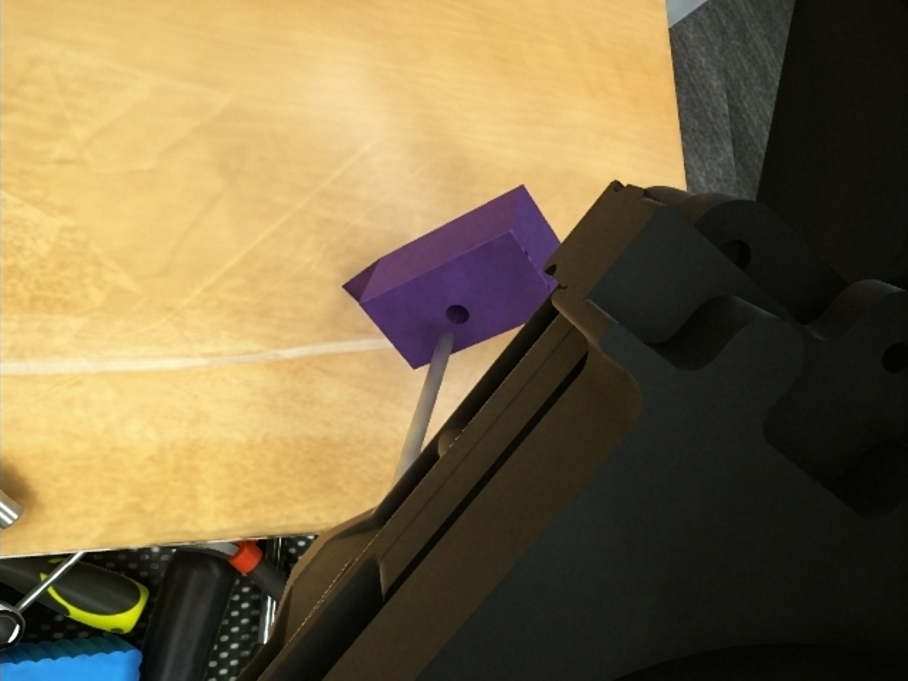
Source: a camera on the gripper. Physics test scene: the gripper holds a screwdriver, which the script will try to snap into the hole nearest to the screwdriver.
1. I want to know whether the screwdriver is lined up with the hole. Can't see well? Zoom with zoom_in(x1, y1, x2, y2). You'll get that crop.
zoom_in(380, 280, 530, 430)
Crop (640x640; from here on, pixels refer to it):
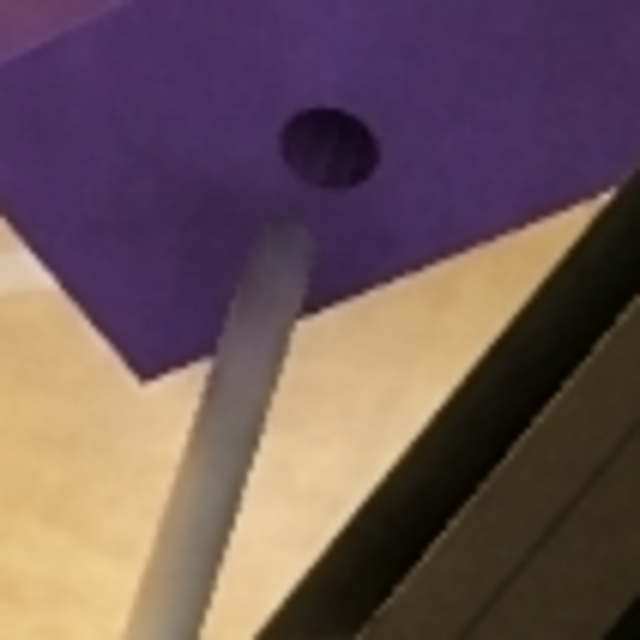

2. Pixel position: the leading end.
[287, 239]

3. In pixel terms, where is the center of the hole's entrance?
[329, 149]

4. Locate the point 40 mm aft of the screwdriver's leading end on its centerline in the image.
[170, 617]

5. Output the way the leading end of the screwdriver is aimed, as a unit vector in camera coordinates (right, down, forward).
[0.18, -0.60, 0.78]

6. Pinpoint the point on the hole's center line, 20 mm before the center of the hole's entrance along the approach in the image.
[274, 325]

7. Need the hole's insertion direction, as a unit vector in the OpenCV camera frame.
[0.19, -0.62, 0.76]

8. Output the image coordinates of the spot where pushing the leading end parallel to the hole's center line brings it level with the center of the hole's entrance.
[295, 214]

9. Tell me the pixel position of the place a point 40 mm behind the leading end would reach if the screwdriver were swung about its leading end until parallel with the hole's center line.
[163, 627]

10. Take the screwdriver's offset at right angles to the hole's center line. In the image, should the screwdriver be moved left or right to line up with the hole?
Right

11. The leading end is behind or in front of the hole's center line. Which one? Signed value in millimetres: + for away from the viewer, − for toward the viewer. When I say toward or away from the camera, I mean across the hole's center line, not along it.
6.8

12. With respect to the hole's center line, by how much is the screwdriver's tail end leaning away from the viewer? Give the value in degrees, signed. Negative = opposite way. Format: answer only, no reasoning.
-1
